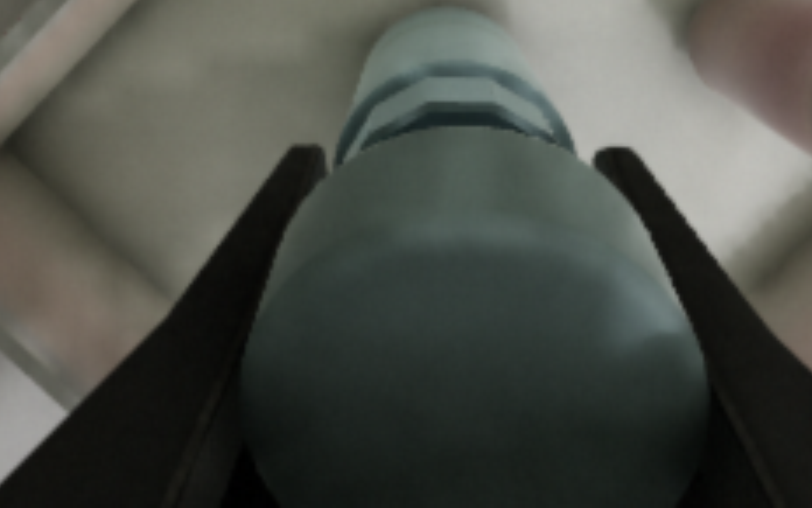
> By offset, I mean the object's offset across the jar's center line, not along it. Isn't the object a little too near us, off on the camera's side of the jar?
Yes

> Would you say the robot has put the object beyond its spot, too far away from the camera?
No

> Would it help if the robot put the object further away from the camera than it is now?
Yes

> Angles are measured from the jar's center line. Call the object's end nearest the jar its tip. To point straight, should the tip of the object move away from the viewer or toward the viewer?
away
